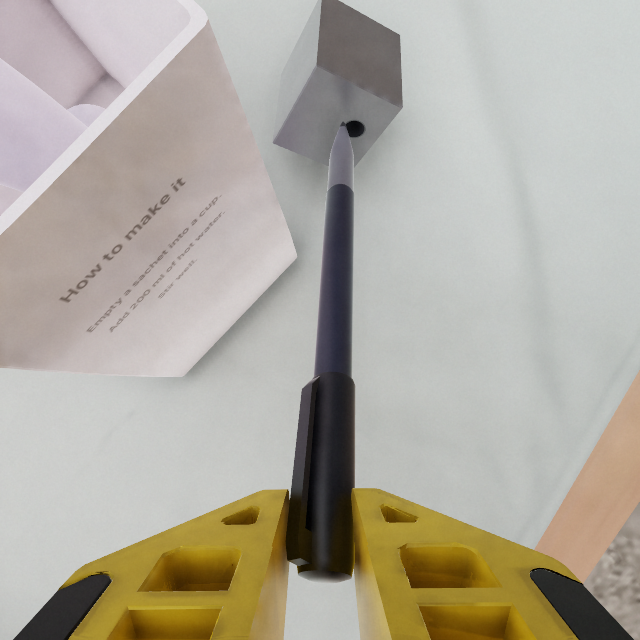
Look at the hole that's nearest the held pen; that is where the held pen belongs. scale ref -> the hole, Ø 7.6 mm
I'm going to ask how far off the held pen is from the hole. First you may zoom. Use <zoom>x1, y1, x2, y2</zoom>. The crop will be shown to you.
<zoom>270, 60, 410, 200</zoom>
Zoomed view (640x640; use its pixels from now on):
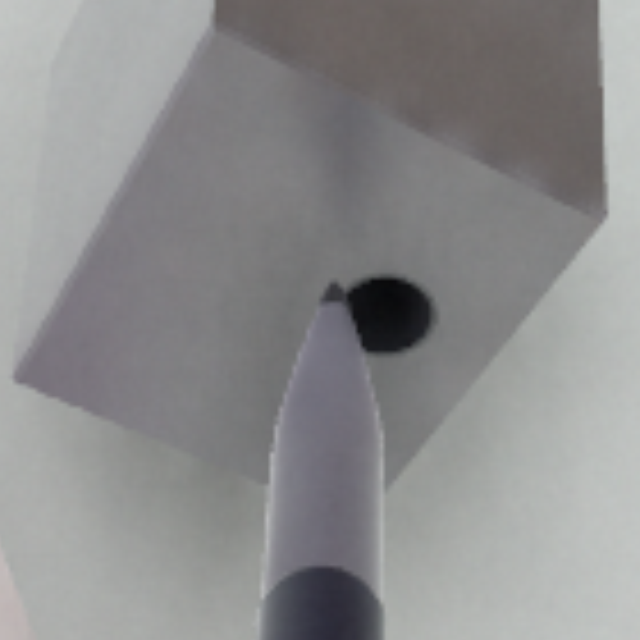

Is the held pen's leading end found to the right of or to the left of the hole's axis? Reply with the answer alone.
left

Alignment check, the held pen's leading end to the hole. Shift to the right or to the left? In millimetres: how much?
right, 4.1 mm

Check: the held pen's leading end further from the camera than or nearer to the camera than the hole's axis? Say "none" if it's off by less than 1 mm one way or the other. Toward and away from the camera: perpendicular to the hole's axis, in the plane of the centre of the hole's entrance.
nearer

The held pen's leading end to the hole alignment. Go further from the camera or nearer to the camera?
further

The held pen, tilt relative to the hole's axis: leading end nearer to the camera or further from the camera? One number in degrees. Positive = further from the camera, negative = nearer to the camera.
11.0

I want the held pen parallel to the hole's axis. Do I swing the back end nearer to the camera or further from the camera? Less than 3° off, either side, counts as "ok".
further
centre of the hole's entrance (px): (384, 316)
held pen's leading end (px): (334, 284)
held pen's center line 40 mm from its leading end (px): (319, 604)
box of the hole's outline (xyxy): [337, 277, 431, 352]
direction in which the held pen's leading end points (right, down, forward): [0.05, -0.79, 0.61]
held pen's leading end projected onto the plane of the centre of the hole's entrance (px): (335, 258)
